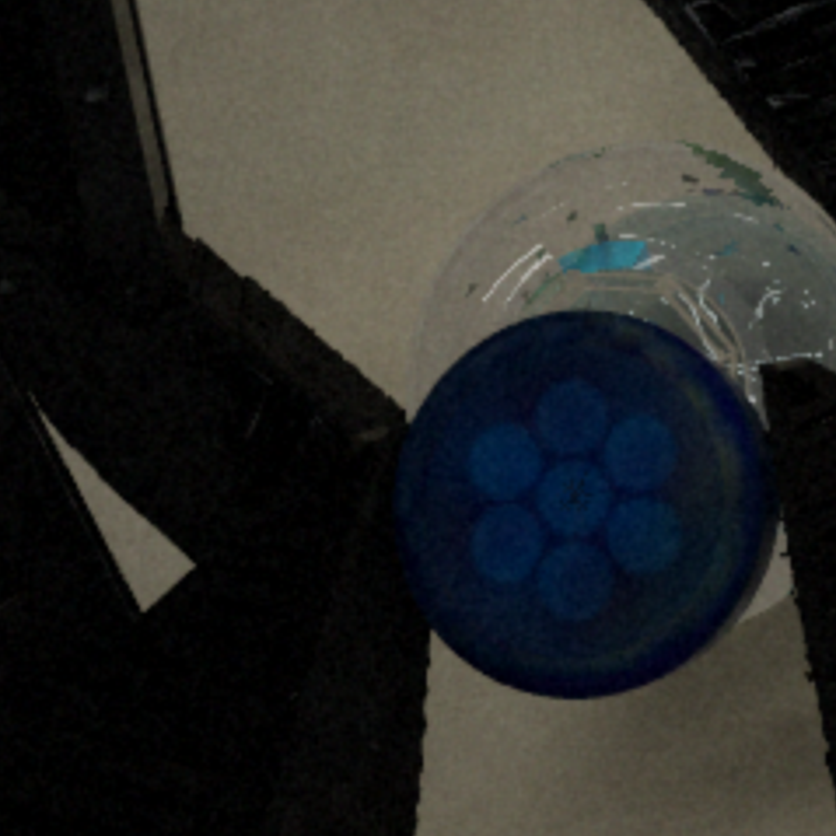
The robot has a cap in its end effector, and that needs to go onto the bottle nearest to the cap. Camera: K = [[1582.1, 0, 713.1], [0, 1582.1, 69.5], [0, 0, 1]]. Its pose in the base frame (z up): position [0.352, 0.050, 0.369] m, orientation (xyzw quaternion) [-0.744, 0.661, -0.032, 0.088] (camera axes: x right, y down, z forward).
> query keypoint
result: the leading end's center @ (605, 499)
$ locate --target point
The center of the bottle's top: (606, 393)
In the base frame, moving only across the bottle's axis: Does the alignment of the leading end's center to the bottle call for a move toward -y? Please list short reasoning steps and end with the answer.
Move to the right ≈ -1.9 mm, along [0.12, -0.99, 0.00]
Move toward the bottom of the picture ≈ -8.9 mm, along [-0.99, -0.12, 0.00]
y: -1.9 × -0.99 + -8.9 × -0.12 = 2.9 mm
So: No
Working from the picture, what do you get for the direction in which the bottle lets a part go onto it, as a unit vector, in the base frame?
[0.00, 0.00, -1.00]
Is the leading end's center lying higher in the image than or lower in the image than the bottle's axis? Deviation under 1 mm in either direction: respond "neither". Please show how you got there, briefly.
Leading end at (605, 499), bottle at (606, 393)
Gap along the axis ≈ 14.5 mm
Pushed straight on, it lands at (625, 486)
Its miss has a component of 92.3 px toward the bottom of the picture
Scale that way ≈ 10.39 px/mm
Offset = 92.3 / 10.39 = 8.9 mm
So: Lower
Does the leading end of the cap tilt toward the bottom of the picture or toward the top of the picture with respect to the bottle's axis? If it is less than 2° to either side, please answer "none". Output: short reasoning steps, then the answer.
Leading end at (605, 499)
10 mm back along its center line: (587, 498)
If it were straight, that would be at (589, 511)
The difference has a component of 12.3 px toward the top of the picture
At about 12.44 px/mm, that's 12.3 / 12.44 = 1.0 mm
Its back end leans asin(1.0 / 10) = 6° that way, so its leading end points toward the bottom of the picture
So: Down
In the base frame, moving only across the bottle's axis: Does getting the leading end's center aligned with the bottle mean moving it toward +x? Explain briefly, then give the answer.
Move to the right ≈ -1.9 mm, along [0.12, -0.99, 0.00]
Move toward the bottom of the picture ≈ -8.9 mm, along [-0.99, -0.12, 0.00]
x: -1.9 × 0.12 + -8.9 × -0.99 = 8.6 mm
So: Yes
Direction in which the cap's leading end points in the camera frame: [0.09, 0.27, 0.96]
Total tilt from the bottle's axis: 6°
